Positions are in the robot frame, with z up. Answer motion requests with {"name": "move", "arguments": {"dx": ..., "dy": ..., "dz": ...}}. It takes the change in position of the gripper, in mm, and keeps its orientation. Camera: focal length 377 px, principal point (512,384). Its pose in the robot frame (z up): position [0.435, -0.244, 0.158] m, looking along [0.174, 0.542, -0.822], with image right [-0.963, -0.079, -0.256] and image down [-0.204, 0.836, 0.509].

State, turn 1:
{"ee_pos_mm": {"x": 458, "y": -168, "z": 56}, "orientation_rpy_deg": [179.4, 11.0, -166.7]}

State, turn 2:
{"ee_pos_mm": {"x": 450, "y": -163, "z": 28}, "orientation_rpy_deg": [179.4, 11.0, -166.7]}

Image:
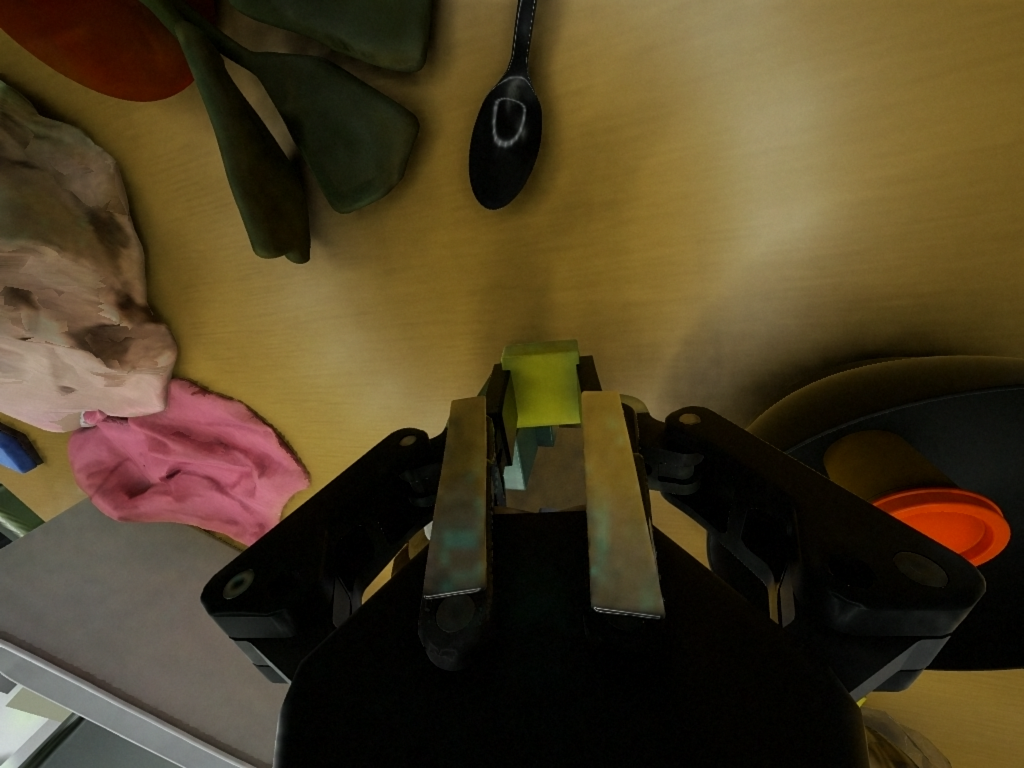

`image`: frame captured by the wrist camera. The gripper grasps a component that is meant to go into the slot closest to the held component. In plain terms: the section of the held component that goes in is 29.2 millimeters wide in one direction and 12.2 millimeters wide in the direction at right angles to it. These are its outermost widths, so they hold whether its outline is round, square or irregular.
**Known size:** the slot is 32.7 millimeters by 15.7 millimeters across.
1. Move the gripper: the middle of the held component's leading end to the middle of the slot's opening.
{"name": "move", "arguments": {"dx": -19, "dy": 58, "dz": 2}}
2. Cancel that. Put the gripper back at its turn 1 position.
{"name": "move", "arguments": {"dx": 8, "dy": -5, "dz": 28}}
